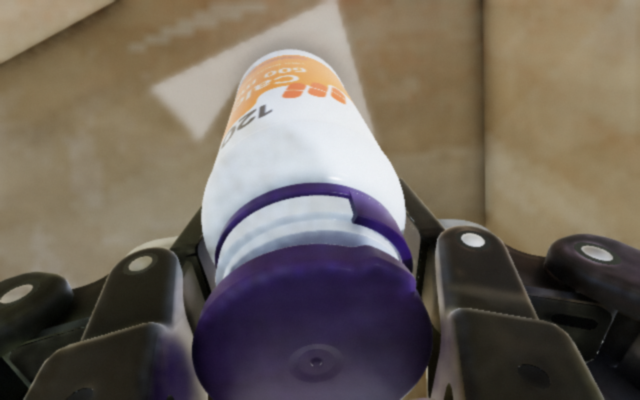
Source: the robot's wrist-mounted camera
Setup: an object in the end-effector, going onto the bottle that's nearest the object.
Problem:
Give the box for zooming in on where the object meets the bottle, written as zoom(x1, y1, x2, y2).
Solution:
zoom(140, 40, 500, 400)
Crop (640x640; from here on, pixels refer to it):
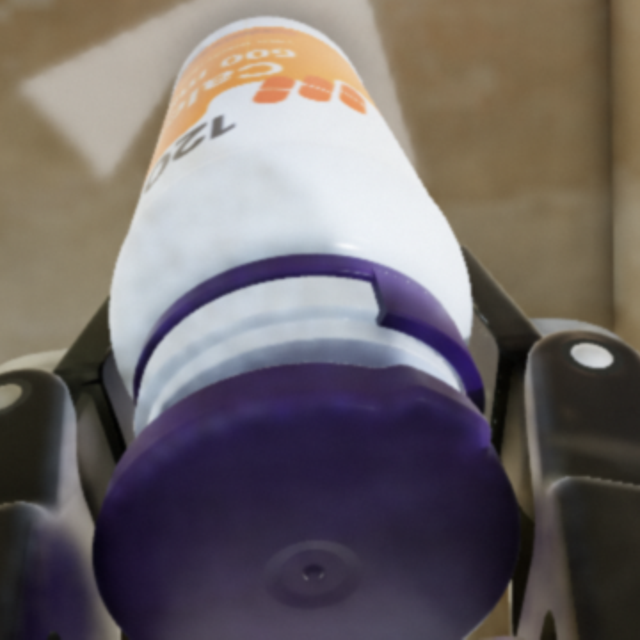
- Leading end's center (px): (313, 524)
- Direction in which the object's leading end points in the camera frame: [-0.07, -0.41, 0.91]

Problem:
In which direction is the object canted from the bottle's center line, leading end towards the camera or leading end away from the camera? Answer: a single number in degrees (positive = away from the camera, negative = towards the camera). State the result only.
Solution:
+14

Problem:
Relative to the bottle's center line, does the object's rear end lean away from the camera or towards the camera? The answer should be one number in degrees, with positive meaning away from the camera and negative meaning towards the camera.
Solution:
-14

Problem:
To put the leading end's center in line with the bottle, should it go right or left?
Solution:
Right
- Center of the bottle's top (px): (311, 455)

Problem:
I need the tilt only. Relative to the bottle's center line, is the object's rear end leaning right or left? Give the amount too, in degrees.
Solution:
Left, 2 degrees

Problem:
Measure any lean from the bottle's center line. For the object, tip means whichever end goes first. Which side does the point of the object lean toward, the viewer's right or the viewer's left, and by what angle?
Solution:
The viewer's right, 2°
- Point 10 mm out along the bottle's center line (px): (323, 548)
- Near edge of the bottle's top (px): (298, 340)
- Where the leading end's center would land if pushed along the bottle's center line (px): (305, 456)
